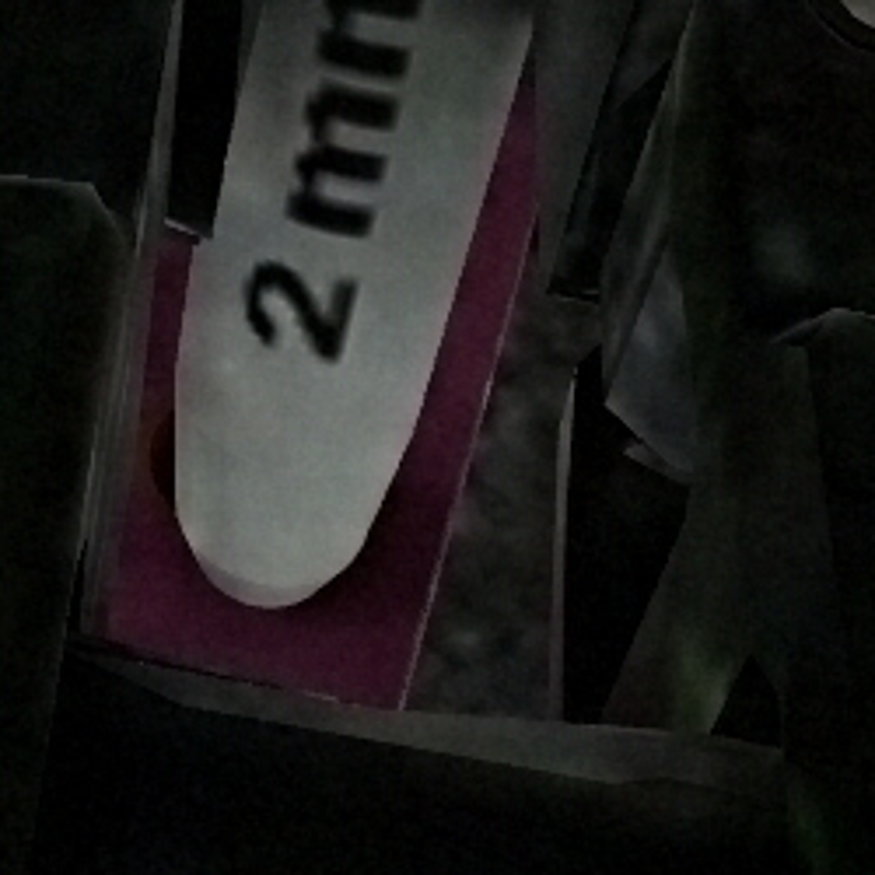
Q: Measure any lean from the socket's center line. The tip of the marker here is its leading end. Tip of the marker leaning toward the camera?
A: No
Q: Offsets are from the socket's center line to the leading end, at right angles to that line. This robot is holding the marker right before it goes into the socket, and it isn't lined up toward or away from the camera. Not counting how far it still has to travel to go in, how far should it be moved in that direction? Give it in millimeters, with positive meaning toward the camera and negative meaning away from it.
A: -12 mm
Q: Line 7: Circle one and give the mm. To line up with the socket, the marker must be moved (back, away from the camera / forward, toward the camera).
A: Back, away from the camera, 12 mm
